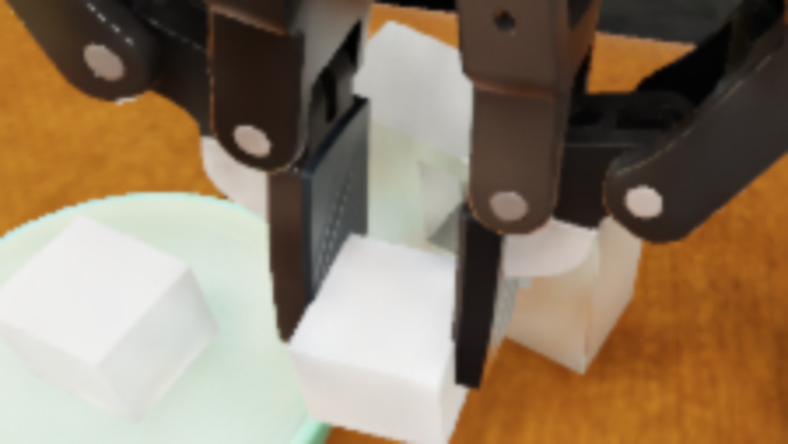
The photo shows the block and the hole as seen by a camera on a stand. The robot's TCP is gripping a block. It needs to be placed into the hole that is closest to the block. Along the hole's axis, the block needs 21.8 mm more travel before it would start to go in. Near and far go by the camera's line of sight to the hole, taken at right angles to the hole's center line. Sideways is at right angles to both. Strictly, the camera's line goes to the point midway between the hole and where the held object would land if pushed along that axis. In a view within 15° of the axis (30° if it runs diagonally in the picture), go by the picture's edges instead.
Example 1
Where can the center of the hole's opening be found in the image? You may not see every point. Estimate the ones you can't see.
[476, 228]
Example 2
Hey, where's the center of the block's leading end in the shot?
[421, 288]
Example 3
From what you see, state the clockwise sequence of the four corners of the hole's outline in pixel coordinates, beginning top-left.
[417, 159], [533, 212], [530, 290], [426, 241]
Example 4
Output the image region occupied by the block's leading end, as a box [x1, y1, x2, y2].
[347, 231, 487, 340]
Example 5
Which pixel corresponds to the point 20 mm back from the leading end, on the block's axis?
[380, 381]
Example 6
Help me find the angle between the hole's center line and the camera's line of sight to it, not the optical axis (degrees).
58.1 degrees
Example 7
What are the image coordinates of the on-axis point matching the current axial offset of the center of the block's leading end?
[413, 304]
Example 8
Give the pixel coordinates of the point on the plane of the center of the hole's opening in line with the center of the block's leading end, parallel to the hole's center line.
[485, 210]
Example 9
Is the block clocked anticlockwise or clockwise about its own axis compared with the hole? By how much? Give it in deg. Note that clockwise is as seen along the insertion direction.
clockwise, 0.1 degrees
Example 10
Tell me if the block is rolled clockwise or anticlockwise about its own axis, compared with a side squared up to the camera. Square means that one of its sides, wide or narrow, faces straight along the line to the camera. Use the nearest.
anticlockwise
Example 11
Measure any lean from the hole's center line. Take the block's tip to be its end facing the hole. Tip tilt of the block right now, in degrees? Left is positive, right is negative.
+12.8°
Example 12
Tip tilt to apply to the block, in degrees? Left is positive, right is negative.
-12.8°
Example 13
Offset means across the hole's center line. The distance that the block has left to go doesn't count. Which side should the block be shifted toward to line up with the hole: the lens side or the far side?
the far side
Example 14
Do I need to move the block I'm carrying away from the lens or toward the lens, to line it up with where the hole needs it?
I need to move it away from the lens.
